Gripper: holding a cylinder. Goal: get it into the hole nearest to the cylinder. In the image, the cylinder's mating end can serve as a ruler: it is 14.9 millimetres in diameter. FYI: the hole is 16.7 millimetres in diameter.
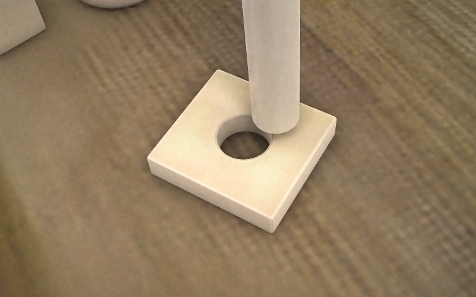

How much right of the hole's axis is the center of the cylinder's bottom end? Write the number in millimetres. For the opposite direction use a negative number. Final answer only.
10

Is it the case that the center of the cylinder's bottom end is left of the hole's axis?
No

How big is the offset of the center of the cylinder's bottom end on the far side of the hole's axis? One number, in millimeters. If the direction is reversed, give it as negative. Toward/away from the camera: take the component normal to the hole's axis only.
4

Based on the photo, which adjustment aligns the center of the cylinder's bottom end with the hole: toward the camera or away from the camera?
Toward

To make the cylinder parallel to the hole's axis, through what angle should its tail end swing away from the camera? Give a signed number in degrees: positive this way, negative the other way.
-1

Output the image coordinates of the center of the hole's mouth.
(244, 136)

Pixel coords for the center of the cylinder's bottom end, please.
(275, 115)

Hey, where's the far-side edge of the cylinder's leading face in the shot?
(274, 97)

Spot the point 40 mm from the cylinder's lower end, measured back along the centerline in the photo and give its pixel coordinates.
(274, 19)

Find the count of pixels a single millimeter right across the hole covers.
3.2

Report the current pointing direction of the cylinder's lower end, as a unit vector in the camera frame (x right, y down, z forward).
[0.06, 0.59, 0.80]

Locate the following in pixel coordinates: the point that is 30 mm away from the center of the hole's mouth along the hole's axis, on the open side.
(239, 72)

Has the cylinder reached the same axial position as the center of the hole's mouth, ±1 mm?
No

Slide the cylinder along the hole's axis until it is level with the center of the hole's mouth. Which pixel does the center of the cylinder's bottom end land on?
(275, 124)

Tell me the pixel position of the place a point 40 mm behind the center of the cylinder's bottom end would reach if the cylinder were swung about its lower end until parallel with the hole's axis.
(275, 21)
